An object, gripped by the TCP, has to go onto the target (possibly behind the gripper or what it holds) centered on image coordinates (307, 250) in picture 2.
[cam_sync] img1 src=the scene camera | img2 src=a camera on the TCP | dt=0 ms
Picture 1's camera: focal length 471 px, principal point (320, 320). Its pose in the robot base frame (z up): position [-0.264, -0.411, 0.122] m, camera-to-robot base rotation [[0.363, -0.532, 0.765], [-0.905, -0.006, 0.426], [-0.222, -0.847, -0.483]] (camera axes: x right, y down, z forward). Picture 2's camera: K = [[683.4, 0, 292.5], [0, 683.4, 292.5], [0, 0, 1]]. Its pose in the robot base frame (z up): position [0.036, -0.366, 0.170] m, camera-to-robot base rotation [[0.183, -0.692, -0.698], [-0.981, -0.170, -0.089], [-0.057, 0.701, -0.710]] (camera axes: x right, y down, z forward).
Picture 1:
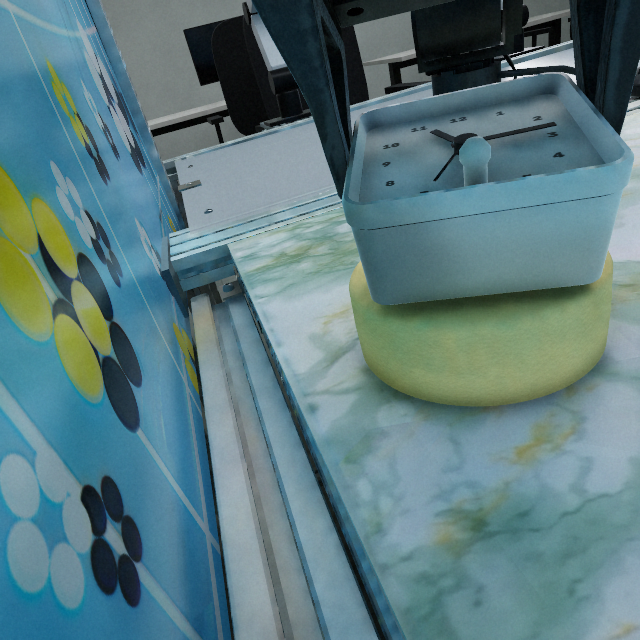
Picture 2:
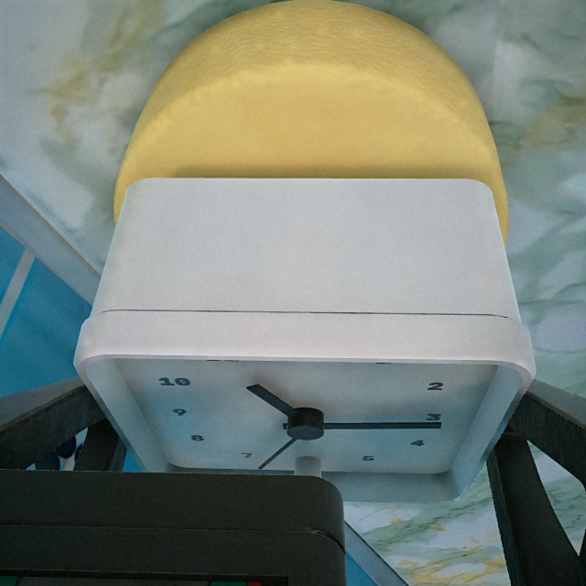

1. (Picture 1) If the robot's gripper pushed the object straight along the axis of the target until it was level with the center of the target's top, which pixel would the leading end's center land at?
(471, 259)

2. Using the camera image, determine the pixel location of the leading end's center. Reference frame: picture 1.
(469, 235)

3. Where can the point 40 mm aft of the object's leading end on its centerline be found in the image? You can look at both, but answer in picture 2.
(305, 432)

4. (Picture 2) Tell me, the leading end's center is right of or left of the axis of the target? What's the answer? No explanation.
right

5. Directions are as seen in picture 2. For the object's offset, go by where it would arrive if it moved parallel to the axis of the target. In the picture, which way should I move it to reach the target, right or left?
left

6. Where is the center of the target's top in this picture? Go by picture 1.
(468, 259)

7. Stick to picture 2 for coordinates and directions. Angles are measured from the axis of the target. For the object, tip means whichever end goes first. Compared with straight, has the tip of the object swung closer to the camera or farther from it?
closer

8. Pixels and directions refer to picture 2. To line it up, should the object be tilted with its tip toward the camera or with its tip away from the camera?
Tilt it 11.8° with its tip away from the camera.

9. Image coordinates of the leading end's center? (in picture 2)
(309, 280)

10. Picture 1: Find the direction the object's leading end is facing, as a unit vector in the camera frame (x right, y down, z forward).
[0.24, 0.72, 0.65]

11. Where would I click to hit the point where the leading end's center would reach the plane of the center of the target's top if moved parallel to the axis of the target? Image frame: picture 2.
(311, 252)

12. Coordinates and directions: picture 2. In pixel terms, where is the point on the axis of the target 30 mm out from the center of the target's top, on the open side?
(302, 336)

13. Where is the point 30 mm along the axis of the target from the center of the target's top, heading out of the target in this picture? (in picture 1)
(463, 187)

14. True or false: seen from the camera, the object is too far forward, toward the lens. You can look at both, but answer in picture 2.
False
